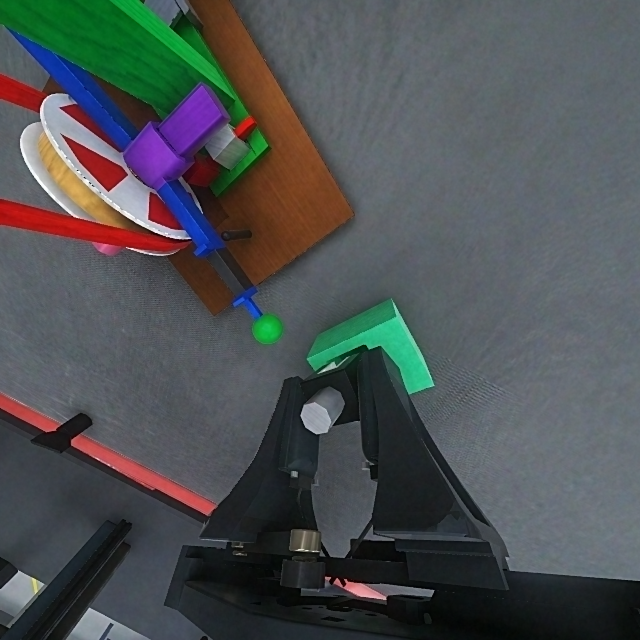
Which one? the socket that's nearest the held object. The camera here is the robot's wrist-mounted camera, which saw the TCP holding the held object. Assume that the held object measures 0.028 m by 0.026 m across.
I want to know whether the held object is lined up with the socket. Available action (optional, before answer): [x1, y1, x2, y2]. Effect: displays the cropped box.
[250, 320, 410, 480]
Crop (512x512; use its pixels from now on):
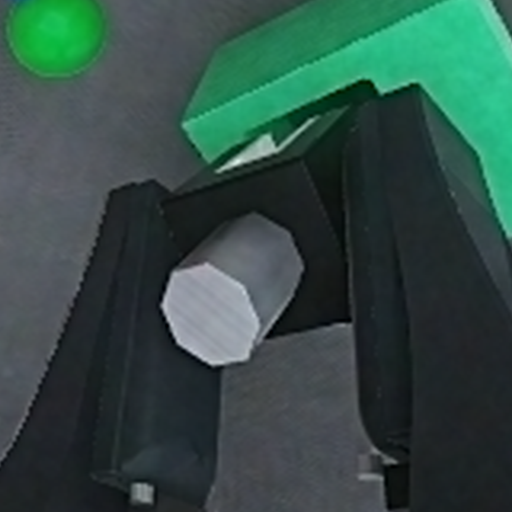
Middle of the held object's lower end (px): x=319, y=187
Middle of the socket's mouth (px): x=336, y=159
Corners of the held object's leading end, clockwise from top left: x=231, y=145, x=358, y=101, x=416, y=234, x=284, y=268
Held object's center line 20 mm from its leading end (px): x=281, y=232
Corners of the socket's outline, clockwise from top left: x=240, y=133, x=369, y=75, x=435, y=186, x=307, y=235
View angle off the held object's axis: 29°
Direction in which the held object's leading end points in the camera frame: [0.43, -0.15, 0.89]
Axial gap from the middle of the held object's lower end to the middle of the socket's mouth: 9 mm
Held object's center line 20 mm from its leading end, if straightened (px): x=310, y=258
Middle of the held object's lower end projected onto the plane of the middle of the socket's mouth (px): x=323, y=160
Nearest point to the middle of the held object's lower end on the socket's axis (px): x=333, y=187

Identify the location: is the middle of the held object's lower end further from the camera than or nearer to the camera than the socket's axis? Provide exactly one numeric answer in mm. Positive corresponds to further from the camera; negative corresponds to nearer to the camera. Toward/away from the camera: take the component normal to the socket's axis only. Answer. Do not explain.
1

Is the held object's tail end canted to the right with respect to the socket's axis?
No

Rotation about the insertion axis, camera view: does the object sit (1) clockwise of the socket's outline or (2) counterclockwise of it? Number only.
1

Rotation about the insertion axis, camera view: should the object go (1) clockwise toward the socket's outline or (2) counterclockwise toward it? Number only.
2

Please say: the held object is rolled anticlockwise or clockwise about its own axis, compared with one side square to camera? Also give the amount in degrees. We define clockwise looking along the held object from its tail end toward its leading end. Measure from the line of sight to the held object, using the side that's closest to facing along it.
28° clockwise

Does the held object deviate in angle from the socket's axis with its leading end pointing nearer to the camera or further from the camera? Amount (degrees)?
10° further
